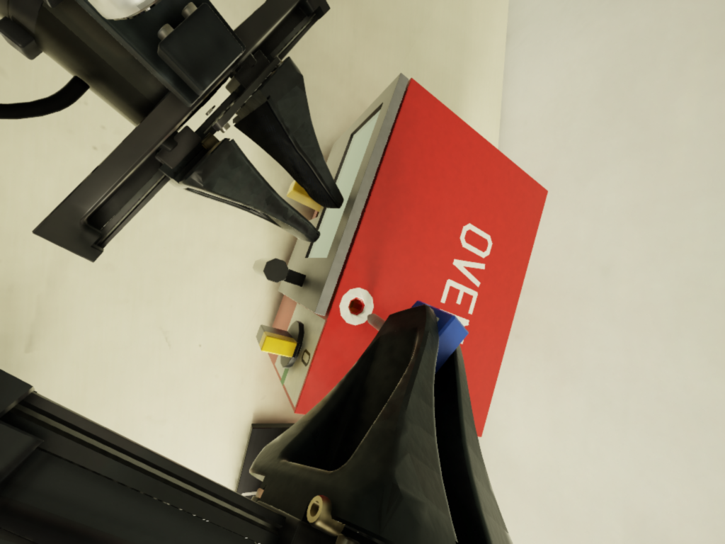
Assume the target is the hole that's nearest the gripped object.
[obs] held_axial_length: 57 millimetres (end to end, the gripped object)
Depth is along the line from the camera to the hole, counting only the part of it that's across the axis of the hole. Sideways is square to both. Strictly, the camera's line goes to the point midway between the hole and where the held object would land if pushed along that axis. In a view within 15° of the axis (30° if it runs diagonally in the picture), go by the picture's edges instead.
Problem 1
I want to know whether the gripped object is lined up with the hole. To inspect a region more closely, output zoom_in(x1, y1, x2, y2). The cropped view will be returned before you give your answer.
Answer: zoom_in(310, 270, 410, 370)
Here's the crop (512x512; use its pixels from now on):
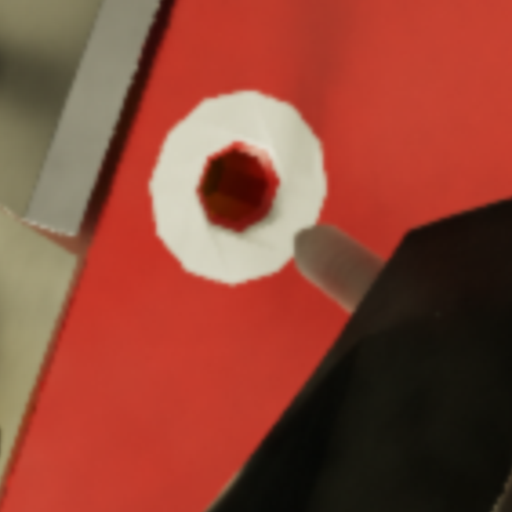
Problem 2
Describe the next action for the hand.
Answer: Swing the gripped object's back end 7° up in the image, pivoting on its leading end. Move the gripped object 2.7 mm up in the image and 7.3 mm toward the camera. Then push it straight in.
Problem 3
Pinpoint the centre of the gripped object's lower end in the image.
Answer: (302, 238)
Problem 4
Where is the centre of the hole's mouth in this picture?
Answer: (241, 187)
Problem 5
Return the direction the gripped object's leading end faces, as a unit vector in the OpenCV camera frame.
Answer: [-0.37, -0.14, 0.92]
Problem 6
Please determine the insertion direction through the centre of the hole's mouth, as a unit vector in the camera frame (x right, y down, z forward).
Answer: [-0.44, -0.04, 0.90]
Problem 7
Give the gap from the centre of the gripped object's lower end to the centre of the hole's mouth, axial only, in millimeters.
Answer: 3.1 mm
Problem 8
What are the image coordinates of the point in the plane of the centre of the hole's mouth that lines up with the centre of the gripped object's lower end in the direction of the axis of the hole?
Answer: (288, 232)
